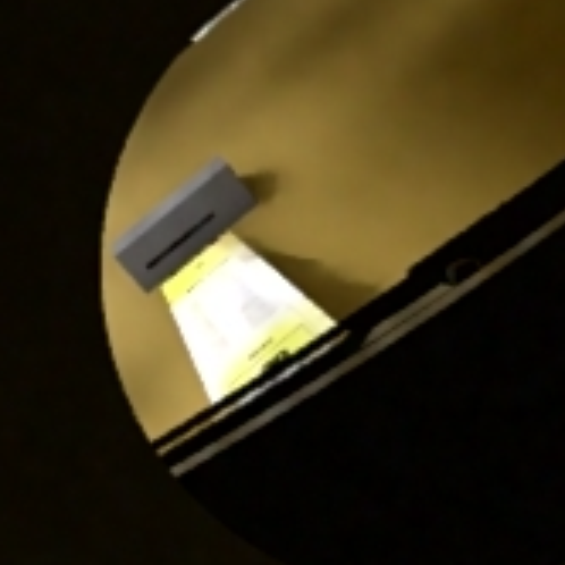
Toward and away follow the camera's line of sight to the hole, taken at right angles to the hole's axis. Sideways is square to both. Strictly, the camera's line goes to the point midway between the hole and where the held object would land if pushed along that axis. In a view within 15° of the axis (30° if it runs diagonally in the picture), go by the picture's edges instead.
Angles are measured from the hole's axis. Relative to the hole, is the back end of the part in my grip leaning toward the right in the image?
Yes

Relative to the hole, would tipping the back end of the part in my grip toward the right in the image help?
No

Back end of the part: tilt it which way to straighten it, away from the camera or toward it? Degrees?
Away from the camera, 4.8°

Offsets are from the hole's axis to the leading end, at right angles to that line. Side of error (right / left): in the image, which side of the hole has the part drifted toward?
Right

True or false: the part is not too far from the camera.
False
